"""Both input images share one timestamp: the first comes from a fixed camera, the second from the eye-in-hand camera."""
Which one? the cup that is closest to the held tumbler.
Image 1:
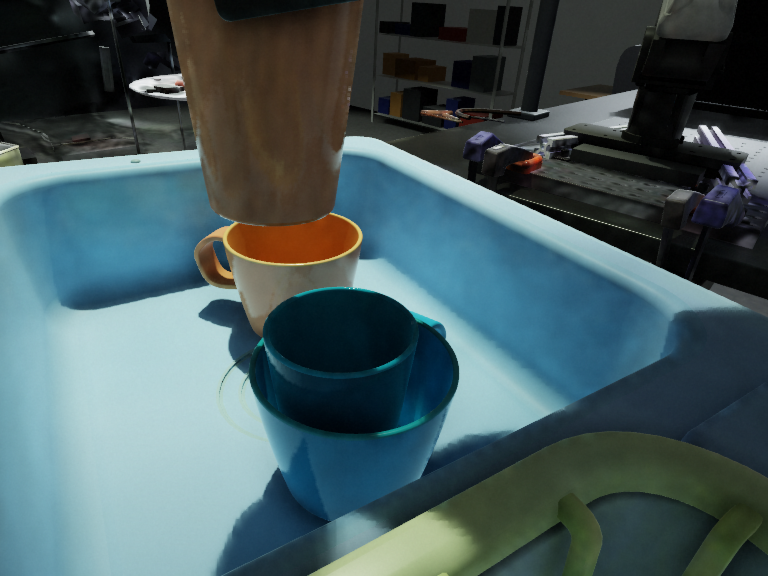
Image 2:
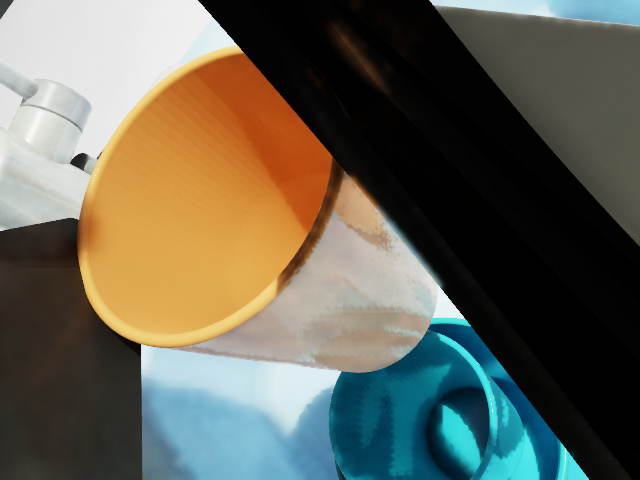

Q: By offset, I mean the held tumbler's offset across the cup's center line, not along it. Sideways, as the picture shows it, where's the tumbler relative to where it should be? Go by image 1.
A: Too far left
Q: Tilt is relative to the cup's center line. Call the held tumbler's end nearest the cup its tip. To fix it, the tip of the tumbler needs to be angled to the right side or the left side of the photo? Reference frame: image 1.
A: It needs to be angled to the right side.
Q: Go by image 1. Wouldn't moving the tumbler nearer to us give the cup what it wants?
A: Yes
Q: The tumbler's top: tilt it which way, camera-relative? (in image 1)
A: Toward the camera.
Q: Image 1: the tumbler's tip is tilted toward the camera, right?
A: yes
